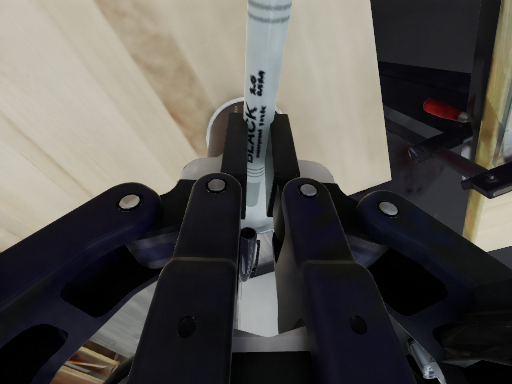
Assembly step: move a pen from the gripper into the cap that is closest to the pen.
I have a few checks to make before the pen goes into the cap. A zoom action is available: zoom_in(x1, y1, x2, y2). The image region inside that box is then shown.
zoom_in(200, 130, 330, 260)
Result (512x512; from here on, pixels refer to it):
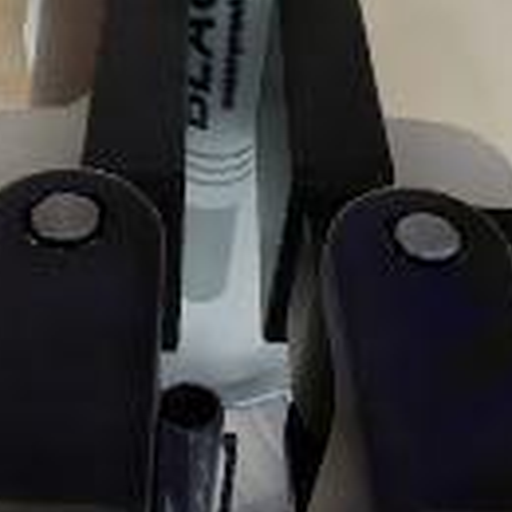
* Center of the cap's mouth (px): [188, 406]
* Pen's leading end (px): [199, 278]
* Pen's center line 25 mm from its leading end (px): [209, 179]
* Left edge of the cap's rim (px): [158, 404]
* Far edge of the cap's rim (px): [190, 385]
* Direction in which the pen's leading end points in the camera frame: [-0.07, 0.55, 0.83]
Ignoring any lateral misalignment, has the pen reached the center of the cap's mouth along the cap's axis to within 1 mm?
No
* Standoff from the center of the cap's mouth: 27.5 mm
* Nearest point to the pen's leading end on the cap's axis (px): [199, 278]
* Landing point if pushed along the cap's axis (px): [189, 406]
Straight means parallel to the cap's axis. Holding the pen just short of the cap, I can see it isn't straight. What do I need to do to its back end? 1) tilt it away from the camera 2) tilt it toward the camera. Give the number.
1
